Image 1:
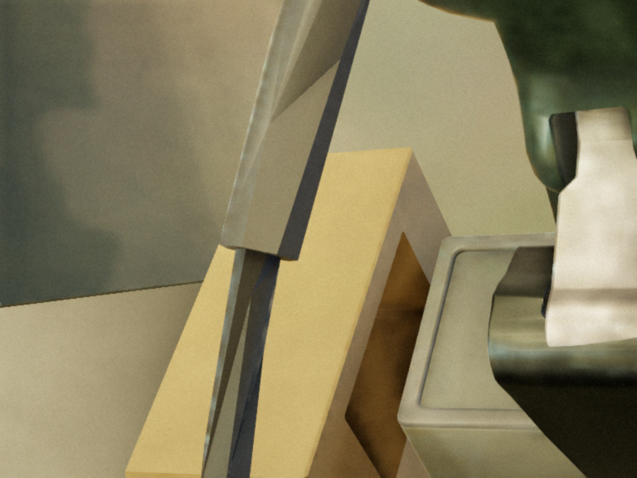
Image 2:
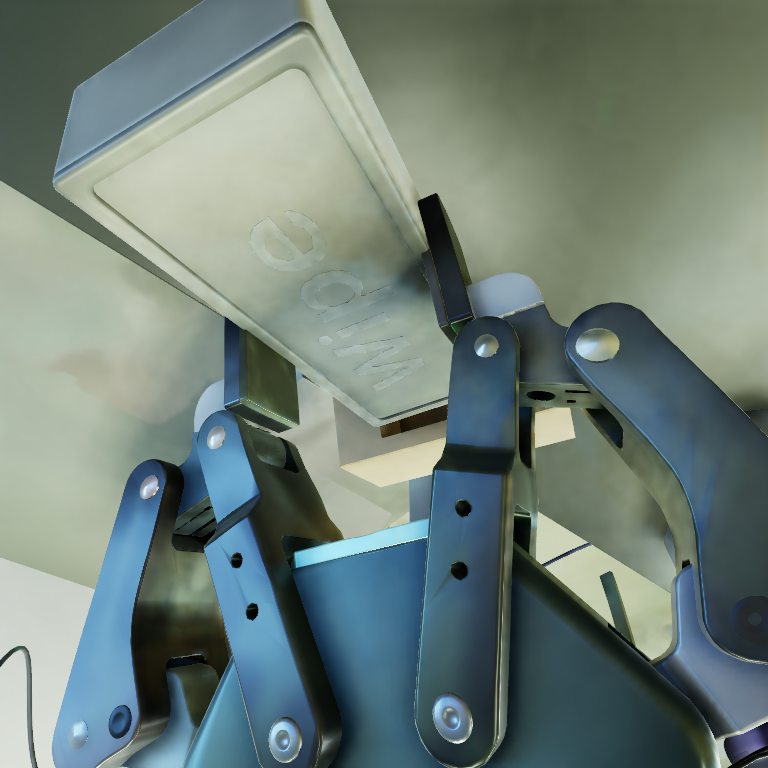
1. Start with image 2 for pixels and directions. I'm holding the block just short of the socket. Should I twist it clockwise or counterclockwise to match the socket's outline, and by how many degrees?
Clockwise, 2 degrees.

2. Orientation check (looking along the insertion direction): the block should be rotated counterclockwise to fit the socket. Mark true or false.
False
